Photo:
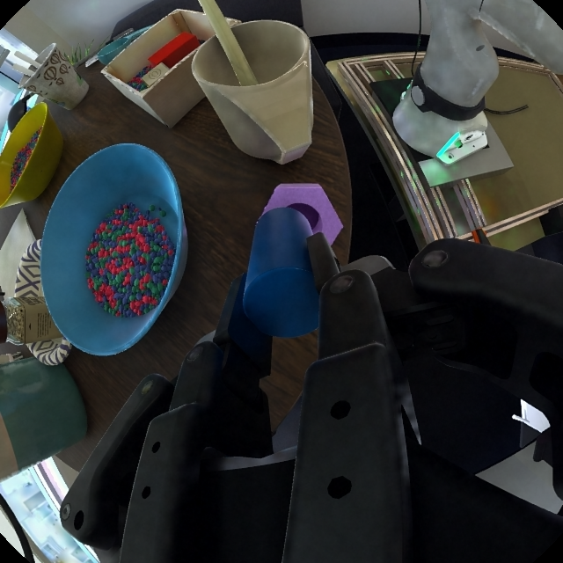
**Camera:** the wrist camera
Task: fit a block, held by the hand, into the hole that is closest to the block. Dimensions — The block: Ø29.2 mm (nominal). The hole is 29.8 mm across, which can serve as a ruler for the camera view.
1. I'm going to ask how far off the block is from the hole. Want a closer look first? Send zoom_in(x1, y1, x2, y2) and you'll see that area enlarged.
zoom_in(210, 170, 380, 340)
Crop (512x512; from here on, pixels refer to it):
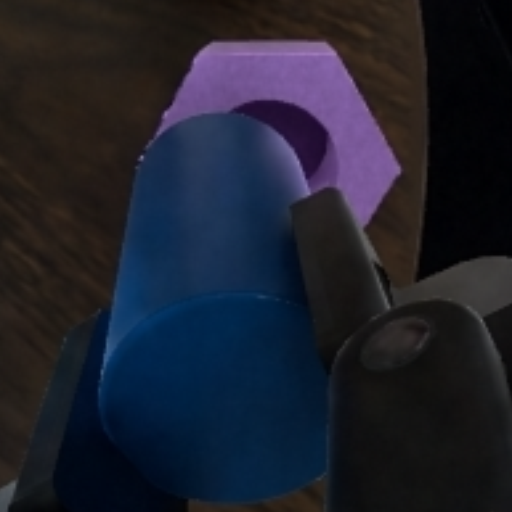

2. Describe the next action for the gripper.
Tilt the block's tail end 6° left and 8° up in the image, pivoting on its leading end. Move the block 8.1 mm right and 3.3 mm down in the image. Then guide it straight in.

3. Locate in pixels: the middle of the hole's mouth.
x=268, y=168

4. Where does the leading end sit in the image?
x=219, y=191

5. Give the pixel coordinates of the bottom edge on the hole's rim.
x=266, y=235

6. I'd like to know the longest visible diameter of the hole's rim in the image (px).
141 px

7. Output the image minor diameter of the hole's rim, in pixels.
135 px

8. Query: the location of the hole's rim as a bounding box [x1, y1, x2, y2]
[197, 99, 338, 235]

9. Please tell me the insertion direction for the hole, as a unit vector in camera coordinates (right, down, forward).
[0.07, -0.42, 0.90]

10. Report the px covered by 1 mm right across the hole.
4.7

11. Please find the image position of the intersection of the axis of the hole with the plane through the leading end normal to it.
x=266, y=210

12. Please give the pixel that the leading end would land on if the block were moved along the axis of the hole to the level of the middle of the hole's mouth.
x=229, y=152
